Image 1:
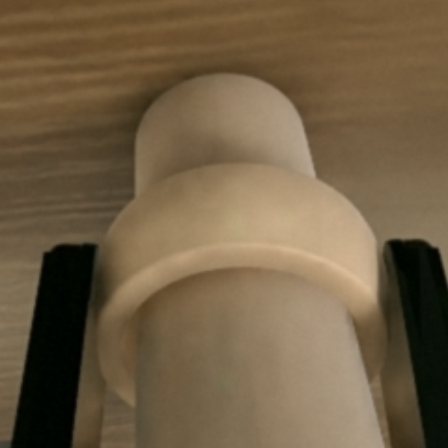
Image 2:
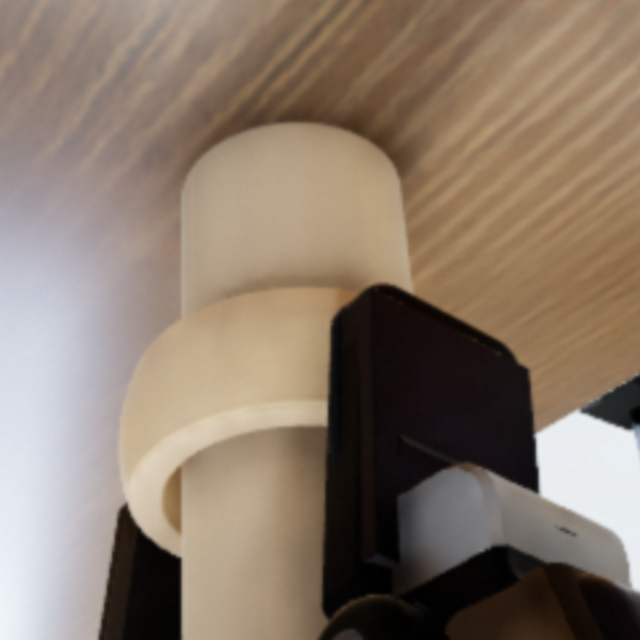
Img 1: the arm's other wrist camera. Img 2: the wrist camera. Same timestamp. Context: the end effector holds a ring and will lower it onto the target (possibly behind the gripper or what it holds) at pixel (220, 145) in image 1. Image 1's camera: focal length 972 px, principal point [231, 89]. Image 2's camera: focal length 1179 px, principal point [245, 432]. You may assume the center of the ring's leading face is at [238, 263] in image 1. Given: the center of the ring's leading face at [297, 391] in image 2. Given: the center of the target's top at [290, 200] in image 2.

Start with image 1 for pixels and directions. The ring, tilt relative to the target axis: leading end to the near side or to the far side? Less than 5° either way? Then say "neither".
neither
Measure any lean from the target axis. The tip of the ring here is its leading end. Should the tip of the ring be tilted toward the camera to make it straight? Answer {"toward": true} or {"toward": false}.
{"toward": false}
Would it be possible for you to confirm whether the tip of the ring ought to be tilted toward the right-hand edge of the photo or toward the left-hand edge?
It ought to be tilted toward the left-hand edge.
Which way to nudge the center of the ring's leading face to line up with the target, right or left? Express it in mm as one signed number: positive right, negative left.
-0.5
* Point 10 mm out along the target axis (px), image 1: [225, 181]
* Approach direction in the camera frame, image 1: [-0.08, -0.54, 0.84]
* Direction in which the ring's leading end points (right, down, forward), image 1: [-0.02, -0.60, 0.80]
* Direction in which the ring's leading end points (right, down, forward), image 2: [-0.01, -0.83, 0.55]
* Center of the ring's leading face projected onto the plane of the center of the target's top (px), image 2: [286, 202]
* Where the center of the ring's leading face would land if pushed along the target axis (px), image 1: [223, 146]
